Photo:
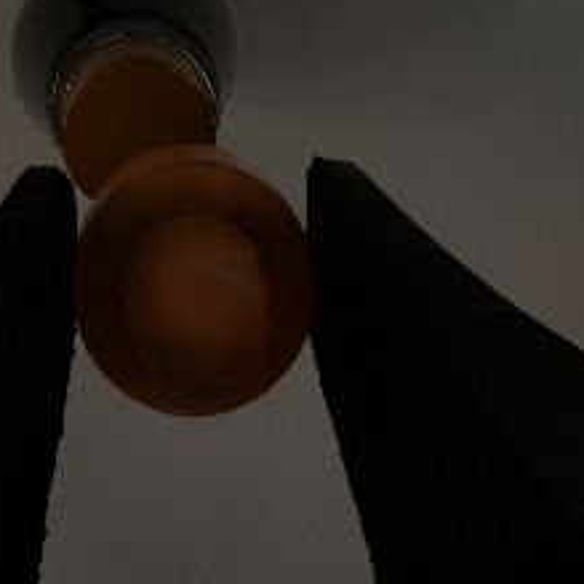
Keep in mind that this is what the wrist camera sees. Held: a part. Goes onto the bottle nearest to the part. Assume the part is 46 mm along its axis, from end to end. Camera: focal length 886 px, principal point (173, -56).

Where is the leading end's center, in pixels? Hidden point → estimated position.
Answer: (188, 256)
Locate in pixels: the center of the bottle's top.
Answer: (140, 140)
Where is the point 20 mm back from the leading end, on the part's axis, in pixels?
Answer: (194, 288)
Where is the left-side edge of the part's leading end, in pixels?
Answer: (79, 281)
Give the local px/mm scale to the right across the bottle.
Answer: 6.1
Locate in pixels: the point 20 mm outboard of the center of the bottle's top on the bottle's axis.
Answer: (146, 183)
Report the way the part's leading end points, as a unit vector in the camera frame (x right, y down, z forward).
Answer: [-0.02, 0.16, 0.99]
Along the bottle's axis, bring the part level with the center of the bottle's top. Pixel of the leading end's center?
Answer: (175, 202)
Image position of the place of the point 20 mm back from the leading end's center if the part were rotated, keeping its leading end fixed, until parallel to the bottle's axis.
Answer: (206, 329)
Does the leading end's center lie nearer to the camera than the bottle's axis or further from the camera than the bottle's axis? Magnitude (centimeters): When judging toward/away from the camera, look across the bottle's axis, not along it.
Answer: Further, 1.14 cm
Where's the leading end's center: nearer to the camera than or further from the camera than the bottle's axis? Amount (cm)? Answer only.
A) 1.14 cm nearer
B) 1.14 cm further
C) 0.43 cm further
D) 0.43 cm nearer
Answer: B
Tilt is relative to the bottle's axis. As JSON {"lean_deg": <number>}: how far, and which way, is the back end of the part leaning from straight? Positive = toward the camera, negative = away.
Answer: {"lean_deg": 15}
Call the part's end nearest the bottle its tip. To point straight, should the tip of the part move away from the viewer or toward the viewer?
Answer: toward
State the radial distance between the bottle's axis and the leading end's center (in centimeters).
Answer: 1.20 cm
